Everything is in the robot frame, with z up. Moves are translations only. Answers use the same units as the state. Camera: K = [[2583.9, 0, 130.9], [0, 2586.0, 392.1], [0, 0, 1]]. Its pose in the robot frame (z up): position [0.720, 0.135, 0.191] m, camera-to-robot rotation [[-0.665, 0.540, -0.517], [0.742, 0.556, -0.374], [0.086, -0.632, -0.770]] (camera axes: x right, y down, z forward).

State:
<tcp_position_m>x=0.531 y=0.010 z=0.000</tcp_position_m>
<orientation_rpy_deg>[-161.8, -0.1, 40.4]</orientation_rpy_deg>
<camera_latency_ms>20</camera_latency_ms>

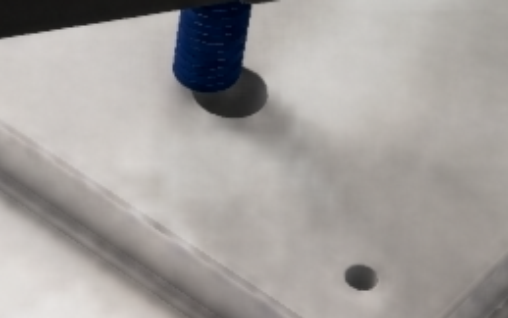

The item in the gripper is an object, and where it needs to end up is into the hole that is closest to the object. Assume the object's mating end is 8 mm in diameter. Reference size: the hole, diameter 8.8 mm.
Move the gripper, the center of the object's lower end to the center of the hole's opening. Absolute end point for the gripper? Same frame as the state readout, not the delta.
x=0.531 y=0.014 z=-0.001
